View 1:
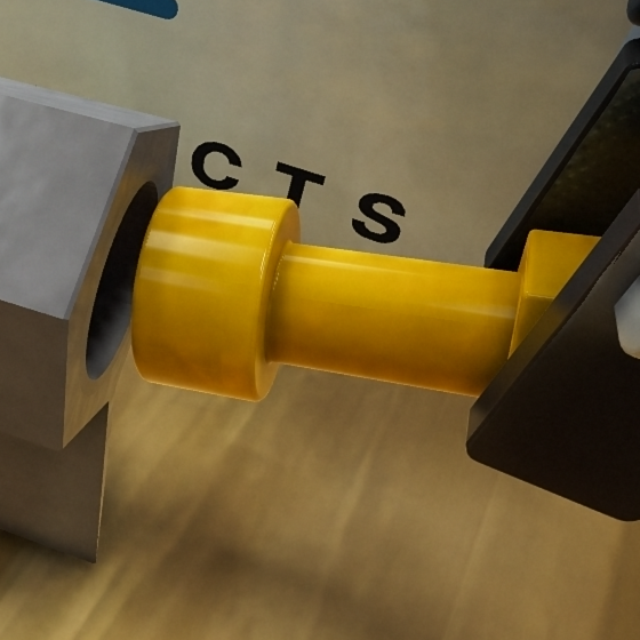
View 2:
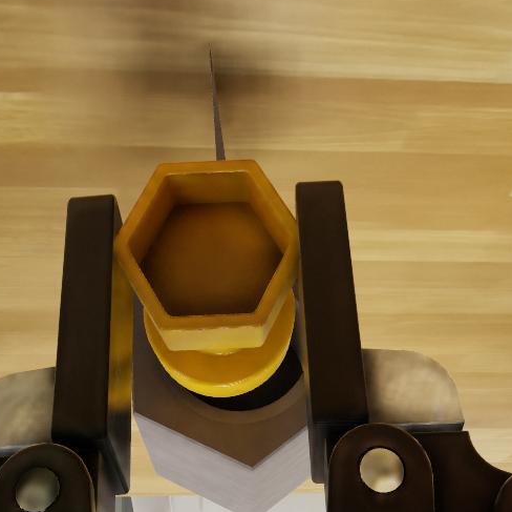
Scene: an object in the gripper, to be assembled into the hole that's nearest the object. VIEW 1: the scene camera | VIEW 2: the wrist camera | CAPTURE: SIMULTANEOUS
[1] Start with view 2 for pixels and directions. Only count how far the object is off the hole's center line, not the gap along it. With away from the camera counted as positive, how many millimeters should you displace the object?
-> -1.5 mm
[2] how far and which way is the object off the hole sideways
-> 3.4 mm left
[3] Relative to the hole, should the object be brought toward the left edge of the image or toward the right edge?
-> It should be brought toward the right edge.
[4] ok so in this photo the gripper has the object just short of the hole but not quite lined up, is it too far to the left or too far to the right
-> too far to the left
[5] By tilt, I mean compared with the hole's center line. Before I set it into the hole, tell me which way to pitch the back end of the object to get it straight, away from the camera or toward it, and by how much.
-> Away from the camera by 9.8°
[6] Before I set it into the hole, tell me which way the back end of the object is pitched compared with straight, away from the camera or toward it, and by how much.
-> Toward the camera by 9.8°
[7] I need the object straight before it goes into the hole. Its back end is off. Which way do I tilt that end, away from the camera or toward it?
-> Away from the camera.
